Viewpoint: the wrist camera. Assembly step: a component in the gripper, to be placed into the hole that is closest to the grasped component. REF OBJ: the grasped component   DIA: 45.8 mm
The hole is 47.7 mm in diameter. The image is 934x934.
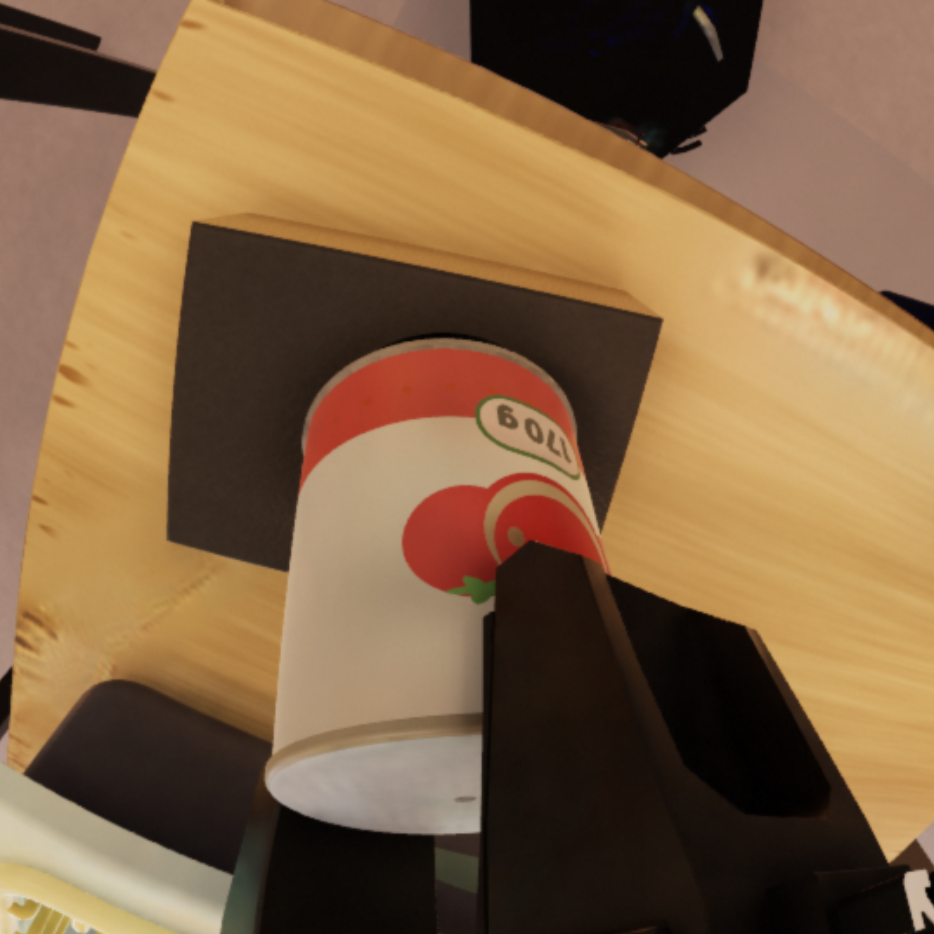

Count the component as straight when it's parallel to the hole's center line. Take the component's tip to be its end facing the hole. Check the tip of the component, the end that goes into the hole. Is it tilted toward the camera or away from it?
Toward the camera

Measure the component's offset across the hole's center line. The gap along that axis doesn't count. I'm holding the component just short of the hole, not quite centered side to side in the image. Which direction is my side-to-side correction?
Rightward.

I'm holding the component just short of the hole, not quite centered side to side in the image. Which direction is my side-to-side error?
Leftward.

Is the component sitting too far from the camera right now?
No

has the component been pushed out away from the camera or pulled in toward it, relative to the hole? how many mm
pulled in toward the camera, 7.2 mm

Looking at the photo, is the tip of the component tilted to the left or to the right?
To the left.
